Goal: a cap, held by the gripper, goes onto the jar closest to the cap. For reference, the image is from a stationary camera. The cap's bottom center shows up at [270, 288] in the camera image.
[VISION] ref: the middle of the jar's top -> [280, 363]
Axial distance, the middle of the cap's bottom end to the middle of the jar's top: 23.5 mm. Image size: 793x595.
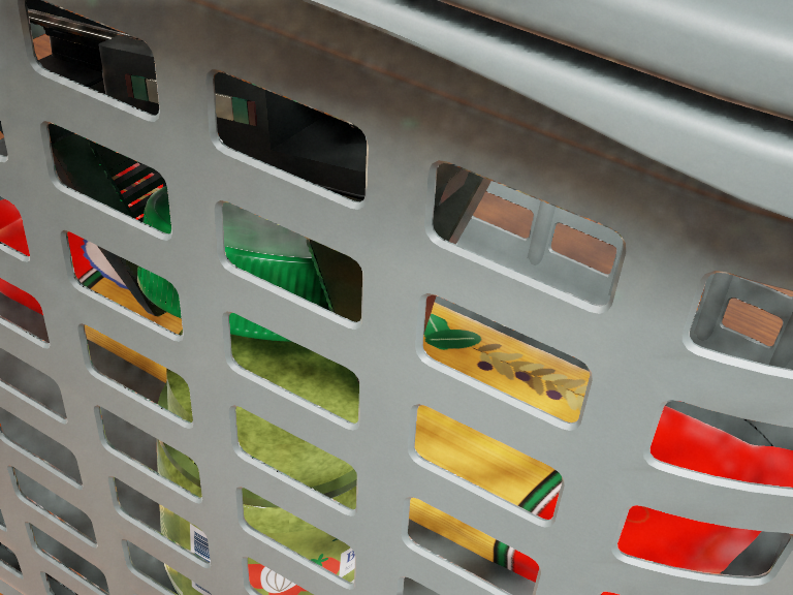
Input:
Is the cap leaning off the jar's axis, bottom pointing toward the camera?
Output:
yes

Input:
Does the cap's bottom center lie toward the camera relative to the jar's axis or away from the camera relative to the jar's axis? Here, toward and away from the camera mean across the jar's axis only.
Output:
away

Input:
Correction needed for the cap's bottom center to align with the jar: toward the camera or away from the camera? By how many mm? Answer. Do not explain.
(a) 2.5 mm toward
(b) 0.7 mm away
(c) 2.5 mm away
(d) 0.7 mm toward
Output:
a

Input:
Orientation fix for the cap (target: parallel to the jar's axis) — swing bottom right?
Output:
yes

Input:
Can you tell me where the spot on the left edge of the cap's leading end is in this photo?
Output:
[137, 273]

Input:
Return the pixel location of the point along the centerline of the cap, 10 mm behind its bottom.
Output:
[275, 252]

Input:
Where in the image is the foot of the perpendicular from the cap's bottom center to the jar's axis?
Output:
[282, 295]

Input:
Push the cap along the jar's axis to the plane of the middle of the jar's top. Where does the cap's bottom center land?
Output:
[269, 356]
